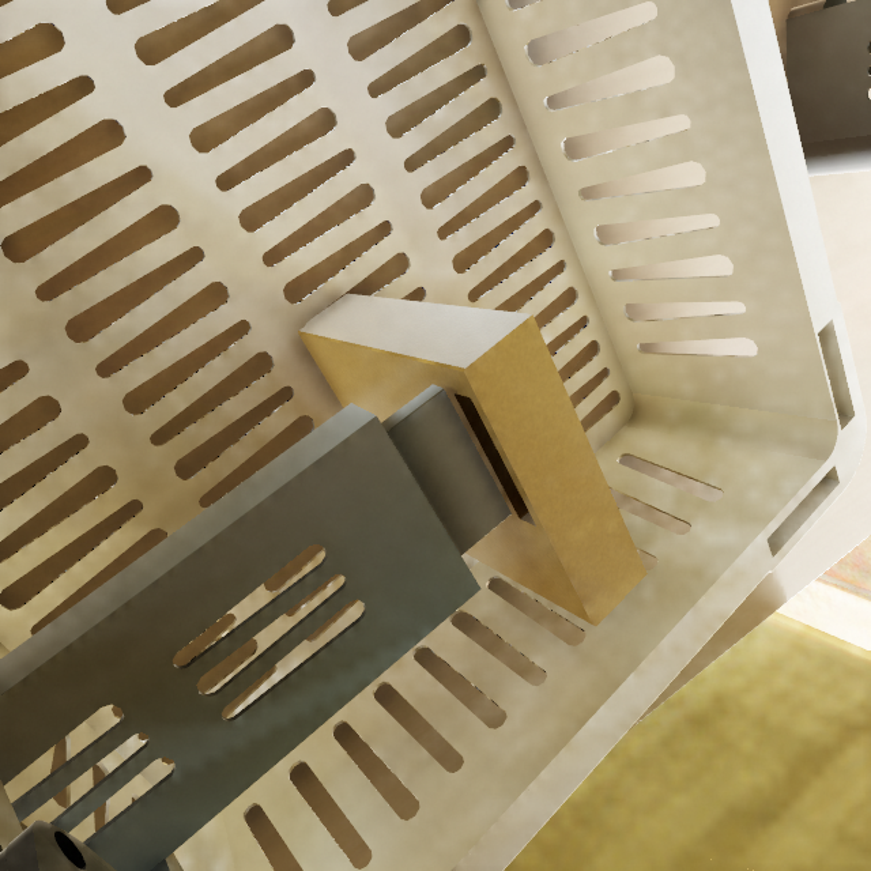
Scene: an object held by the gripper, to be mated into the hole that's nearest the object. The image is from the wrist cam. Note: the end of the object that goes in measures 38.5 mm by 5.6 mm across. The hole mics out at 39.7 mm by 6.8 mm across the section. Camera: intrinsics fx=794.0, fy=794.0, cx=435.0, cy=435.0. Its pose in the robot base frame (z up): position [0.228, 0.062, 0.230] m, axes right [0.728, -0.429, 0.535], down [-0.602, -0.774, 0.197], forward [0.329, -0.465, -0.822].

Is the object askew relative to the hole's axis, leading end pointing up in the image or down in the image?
Down
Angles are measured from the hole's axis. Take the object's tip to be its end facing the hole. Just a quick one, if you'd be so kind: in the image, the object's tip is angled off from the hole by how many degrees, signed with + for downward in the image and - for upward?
+2.1°
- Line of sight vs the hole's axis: 68.7°
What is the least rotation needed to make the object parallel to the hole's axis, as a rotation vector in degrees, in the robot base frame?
[0, 4, 0]
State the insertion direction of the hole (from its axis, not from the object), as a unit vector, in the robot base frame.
[1.00, 0.00, 0.00]
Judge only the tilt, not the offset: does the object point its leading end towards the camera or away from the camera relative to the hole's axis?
Towards
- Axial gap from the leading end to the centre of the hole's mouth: 2.7 mm
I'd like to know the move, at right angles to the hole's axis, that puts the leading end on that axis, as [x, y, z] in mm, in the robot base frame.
[0.0, -4.7, 2.7]
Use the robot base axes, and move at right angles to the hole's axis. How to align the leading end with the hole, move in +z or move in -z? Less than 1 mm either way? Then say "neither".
+z
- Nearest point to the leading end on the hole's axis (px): (488, 469)
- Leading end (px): (473, 451)
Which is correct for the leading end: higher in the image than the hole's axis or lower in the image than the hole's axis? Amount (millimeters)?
Higher, 5.4 mm
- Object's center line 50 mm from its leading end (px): (302, 587)
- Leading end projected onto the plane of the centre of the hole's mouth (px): (481, 444)
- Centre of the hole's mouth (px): (496, 462)
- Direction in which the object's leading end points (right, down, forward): [0.76, -0.59, 0.26]
